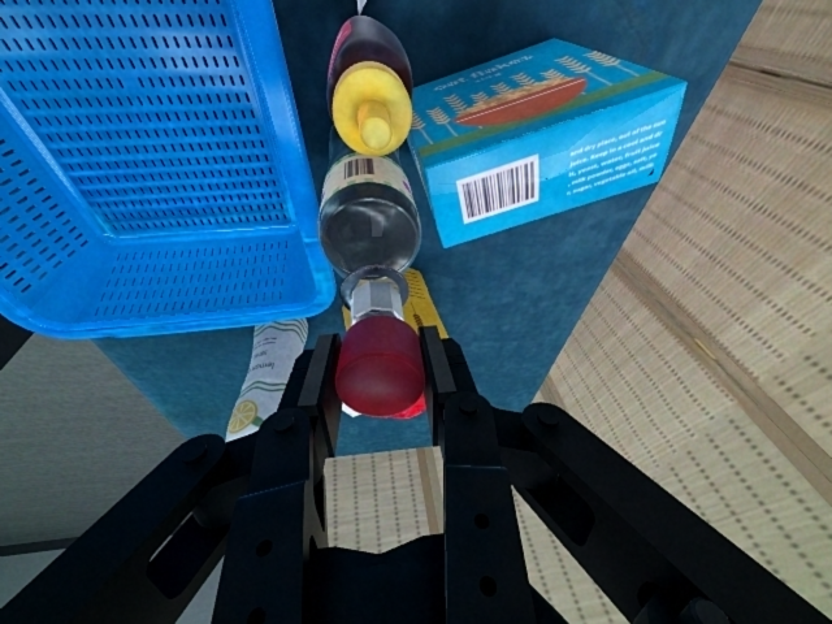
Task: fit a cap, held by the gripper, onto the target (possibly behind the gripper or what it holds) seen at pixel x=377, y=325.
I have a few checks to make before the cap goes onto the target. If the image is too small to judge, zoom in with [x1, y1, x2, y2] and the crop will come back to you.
[290, 240, 490, 440]
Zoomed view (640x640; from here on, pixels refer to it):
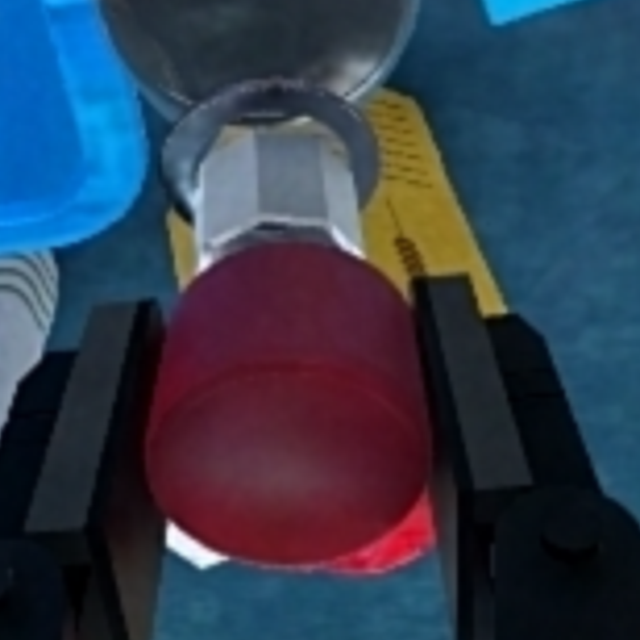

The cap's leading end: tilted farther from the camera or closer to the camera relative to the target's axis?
Farther

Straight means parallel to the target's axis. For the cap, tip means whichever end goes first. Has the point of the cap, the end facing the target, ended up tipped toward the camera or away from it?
Away from it

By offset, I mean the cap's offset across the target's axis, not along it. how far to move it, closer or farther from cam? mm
farther, 12 mm

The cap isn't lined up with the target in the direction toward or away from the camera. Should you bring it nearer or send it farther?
Farther
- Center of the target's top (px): (279, 274)
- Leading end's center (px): (292, 348)
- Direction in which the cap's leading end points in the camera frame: [-0.07, -0.51, 0.86]
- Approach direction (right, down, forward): [-0.14, -0.71, 0.70]
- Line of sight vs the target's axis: 47.4°

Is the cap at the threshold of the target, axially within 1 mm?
No
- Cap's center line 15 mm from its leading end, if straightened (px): (301, 457)
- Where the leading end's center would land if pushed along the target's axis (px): (282, 213)
